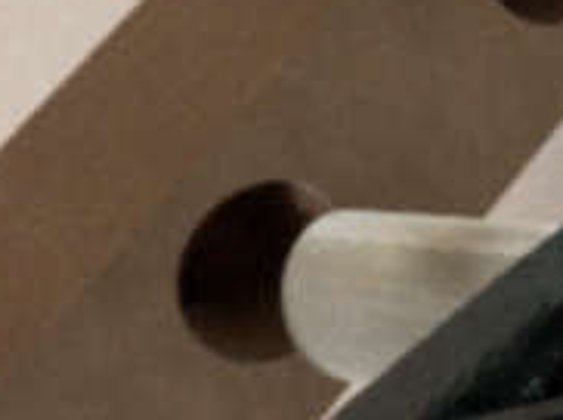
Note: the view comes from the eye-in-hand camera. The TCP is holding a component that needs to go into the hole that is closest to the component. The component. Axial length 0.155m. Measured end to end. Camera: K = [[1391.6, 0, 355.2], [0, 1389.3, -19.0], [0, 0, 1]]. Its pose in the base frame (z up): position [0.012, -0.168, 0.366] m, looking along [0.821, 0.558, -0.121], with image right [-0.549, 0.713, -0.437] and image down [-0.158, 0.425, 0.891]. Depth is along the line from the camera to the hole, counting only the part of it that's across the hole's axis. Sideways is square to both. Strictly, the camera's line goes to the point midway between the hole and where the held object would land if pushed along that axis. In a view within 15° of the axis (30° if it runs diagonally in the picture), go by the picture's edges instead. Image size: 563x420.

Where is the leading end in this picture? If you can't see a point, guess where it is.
(349, 294)

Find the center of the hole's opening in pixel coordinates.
(265, 273)

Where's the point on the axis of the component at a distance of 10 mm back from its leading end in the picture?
(412, 303)

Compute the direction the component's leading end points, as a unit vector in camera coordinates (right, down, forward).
[-0.59, 0.10, 0.80]

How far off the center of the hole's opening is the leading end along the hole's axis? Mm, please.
25.5 mm

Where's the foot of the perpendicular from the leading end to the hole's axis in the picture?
(390, 356)

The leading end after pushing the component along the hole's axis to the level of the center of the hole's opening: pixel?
(226, 217)

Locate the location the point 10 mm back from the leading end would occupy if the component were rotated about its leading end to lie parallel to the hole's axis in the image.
(408, 331)

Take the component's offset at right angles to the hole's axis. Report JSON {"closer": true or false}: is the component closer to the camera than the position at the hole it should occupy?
{"closer": true}

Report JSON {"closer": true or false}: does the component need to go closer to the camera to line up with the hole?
{"closer": false}

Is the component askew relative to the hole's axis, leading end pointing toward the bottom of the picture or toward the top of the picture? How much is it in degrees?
down, 14°

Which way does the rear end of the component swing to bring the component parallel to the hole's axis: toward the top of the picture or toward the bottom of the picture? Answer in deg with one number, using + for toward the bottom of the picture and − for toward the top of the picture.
14

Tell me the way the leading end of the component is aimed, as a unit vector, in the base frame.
[0.97, 0.07, 0.25]

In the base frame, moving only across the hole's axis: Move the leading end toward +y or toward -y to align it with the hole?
+y

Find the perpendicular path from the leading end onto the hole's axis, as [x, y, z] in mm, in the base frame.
[0.0, 8.4, 4.2]

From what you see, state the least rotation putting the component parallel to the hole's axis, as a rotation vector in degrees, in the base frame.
[0, 15, -4]
